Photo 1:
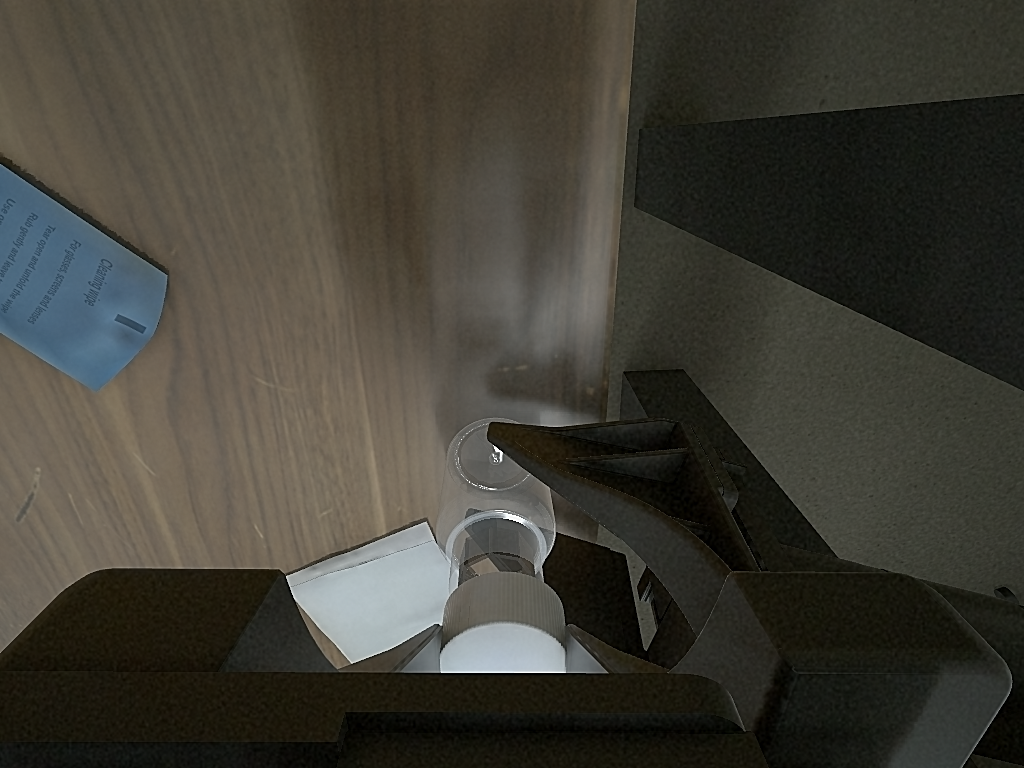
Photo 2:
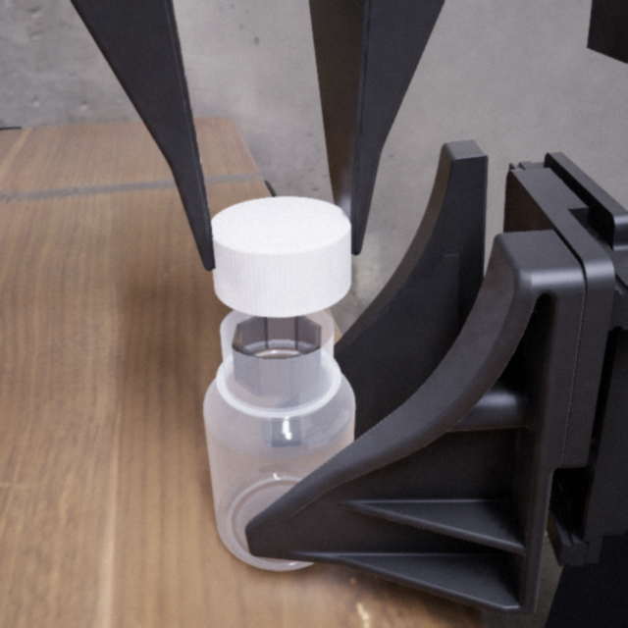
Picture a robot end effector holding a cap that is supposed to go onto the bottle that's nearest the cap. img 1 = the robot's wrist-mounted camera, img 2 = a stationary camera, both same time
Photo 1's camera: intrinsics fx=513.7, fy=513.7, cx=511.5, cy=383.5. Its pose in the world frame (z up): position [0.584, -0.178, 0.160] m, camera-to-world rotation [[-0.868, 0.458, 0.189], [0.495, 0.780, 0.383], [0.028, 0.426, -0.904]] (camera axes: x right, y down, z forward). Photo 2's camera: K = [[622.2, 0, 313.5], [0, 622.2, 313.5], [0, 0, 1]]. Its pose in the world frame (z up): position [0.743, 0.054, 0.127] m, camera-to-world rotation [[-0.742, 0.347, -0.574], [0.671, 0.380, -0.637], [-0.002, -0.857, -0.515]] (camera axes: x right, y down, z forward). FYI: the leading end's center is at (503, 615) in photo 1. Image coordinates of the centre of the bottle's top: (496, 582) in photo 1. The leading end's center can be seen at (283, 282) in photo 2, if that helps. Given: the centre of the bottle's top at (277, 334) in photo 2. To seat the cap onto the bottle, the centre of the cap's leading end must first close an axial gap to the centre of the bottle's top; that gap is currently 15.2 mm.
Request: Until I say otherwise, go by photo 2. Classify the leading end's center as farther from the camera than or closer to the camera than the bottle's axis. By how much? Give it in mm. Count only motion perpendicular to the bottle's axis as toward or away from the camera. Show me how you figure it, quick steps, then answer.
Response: Photo 2: leading end at (283, 282), bottle at (277, 334)
Photo 1: leading end at (503, 615), bottle at (496, 582)
Let g be the gap along the axis, d the offset away from photo 2's camera, and s the offset to the right in photo 2
s ≈ 2.1 mm
In photo 2 it looks 14.0 mm out along the axis: 0.84 g + 0.54 d = 14.0
In photo 1 it looks 9.7 mm out along the axis: 0.72 g - 0.68 d + 0.1 s = 9.7
Solving: g = 15.3 mm, d = 2.2 mm
Final answer: farther, 2.2 mm

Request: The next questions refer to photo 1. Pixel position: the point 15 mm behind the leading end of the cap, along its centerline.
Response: (503, 660)

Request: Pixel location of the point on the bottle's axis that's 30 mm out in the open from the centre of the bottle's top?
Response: (496, 664)

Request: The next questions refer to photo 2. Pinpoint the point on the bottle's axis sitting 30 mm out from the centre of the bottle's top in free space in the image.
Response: (273, 236)

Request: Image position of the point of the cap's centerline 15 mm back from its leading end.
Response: (280, 231)

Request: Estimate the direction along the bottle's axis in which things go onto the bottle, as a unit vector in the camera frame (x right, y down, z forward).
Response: [0.00, 0.86, 0.51]

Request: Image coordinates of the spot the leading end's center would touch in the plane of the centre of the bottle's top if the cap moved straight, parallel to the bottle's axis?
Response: (284, 329)

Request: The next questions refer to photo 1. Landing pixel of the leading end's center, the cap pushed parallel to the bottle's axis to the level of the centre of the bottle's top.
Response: (503, 578)

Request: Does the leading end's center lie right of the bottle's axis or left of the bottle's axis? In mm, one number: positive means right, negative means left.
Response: +2.4

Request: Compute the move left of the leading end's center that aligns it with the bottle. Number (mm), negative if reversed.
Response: +2.4
